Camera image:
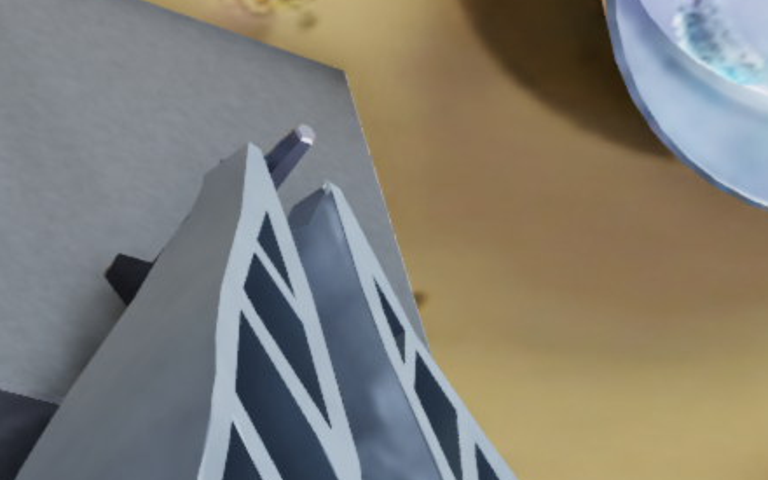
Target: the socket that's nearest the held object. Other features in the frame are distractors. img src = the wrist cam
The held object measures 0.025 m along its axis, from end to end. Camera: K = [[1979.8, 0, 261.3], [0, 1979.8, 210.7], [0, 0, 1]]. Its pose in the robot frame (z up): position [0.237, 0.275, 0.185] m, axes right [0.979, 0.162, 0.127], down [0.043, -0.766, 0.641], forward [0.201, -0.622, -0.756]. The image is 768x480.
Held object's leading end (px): (168, 299)
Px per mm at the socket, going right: 10.9
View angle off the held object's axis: 46°
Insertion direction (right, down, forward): [-0.47, 0.71, 0.52]
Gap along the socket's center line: 2 mm
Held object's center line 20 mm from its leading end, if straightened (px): (273, 136)
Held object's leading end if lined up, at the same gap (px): (154, 267)
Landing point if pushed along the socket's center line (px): (156, 316)
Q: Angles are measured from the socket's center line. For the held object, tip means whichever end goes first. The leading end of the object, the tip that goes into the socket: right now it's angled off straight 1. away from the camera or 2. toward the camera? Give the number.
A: 1
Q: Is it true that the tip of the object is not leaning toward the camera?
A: Yes
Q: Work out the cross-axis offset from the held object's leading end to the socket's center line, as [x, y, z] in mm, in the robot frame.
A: [-1.0, 0.3, -3.9]
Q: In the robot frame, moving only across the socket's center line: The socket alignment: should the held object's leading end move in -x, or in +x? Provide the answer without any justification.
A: -x
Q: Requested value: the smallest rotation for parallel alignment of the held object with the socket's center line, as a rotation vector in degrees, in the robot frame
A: [-9, 3, -1]
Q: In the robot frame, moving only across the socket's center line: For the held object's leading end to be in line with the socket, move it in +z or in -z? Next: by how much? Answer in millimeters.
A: -z, 4 mm
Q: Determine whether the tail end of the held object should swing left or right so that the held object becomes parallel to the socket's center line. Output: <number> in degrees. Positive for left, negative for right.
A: 4
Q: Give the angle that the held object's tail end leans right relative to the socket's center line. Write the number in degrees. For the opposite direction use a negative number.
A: 4
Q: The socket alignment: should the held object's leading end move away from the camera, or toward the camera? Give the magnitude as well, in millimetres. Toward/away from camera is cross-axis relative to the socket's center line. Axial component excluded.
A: Away, 3 mm
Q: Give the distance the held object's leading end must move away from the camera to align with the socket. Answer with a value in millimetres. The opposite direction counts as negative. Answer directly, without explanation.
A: 3
